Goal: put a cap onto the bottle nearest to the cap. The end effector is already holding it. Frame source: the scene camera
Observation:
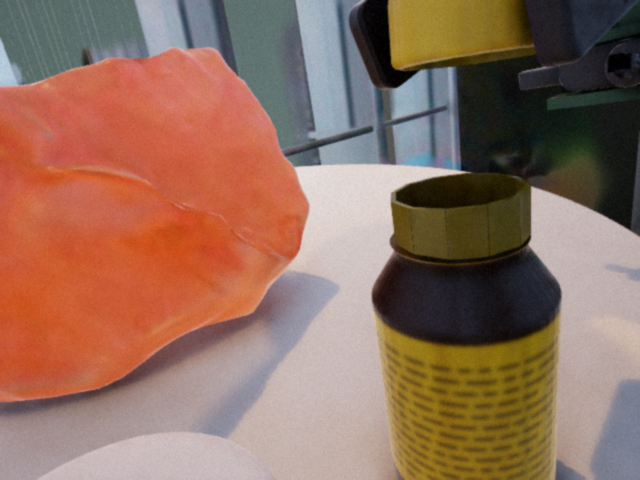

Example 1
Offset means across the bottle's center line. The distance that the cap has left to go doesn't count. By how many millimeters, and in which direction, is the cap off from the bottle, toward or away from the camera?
3.3 mm toward the camera
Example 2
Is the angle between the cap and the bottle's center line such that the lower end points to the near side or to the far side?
Near side
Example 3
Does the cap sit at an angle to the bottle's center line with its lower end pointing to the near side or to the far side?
Near side
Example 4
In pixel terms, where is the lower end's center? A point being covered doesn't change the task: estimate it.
[483, 59]
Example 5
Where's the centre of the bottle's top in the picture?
[456, 188]
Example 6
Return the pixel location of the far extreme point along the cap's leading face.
[480, 64]
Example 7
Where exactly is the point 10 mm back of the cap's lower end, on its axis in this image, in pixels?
[482, 12]
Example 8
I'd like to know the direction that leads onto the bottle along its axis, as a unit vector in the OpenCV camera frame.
[0.16, 0.93, 0.34]
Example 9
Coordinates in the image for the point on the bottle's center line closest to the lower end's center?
[449, 64]
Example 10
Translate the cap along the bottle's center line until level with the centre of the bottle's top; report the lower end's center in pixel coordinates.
[486, 190]
